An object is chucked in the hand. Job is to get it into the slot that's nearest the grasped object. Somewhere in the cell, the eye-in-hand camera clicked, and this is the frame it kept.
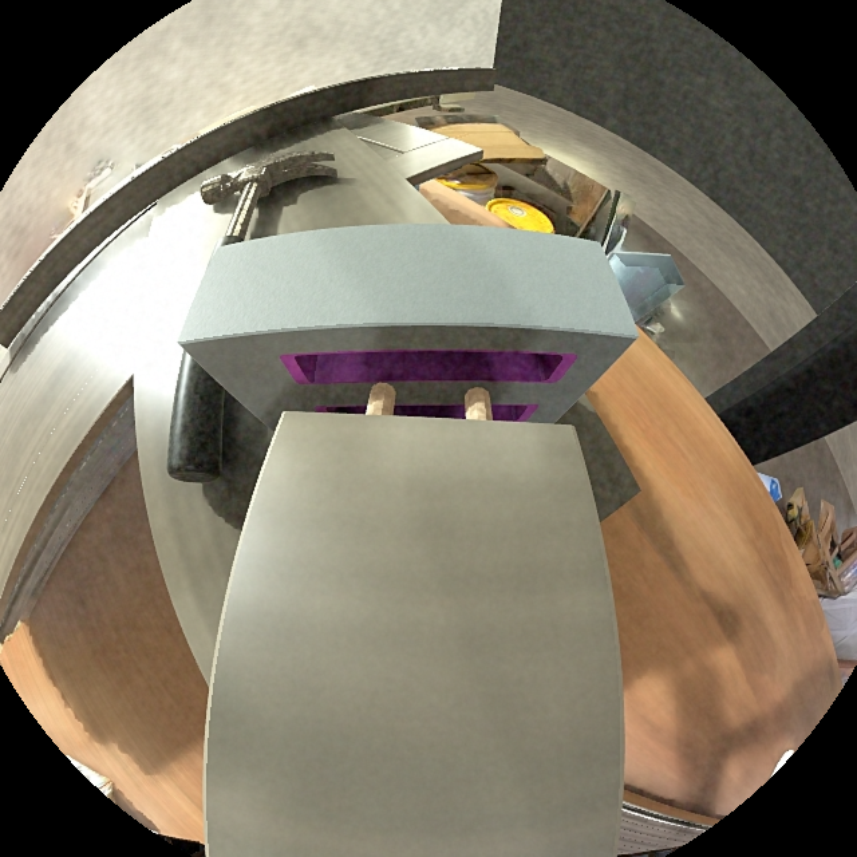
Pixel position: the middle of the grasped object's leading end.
(430, 392)
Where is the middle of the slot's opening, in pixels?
(430, 366)
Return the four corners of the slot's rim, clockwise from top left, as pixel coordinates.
(292, 355), (565, 355), (546, 381), (309, 383)
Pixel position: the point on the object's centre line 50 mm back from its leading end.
(421, 621)
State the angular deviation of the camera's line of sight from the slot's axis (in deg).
60°
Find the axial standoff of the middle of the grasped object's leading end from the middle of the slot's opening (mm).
6.8 mm
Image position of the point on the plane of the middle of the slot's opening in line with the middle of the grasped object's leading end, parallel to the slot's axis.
(429, 366)
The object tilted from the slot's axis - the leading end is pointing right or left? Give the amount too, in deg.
Right, 3°
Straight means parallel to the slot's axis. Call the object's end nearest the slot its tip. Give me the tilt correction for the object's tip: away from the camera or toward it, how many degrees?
Toward the camera, 20°
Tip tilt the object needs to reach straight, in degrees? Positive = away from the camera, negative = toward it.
-20°
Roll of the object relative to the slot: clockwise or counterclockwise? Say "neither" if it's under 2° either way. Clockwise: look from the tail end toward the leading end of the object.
neither
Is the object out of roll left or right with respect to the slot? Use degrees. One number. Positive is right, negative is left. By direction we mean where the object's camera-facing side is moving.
0
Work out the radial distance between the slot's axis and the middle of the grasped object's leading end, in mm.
0.2 mm
